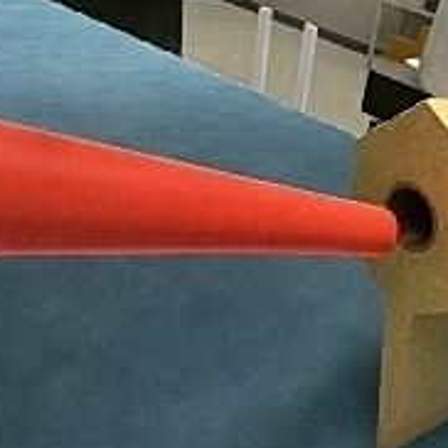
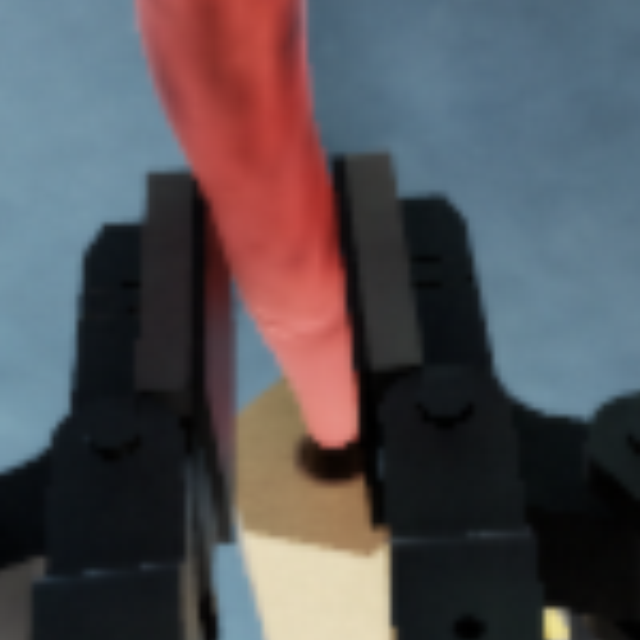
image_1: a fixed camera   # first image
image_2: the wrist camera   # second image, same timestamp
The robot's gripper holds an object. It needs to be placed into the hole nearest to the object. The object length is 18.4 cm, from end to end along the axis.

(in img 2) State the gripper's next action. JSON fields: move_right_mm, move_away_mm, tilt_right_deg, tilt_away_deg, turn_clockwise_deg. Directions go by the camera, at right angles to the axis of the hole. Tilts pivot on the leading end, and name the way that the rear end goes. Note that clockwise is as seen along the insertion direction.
{"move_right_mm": 0.0, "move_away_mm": -1.8, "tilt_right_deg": 1, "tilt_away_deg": 16, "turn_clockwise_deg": 0}
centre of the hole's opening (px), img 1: (409, 217)
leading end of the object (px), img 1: (379, 232)
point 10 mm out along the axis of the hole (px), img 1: (362, 225)
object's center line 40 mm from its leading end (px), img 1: (104, 197)
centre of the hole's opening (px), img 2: (337, 453)
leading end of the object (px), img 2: (333, 421)
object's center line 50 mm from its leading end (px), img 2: (311, 294)
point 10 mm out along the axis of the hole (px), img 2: (333, 417)
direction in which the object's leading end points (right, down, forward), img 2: [-0.02, 0.25, 0.97]
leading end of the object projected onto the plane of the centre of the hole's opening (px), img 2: (335, 444)
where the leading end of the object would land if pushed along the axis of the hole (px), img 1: (407, 226)
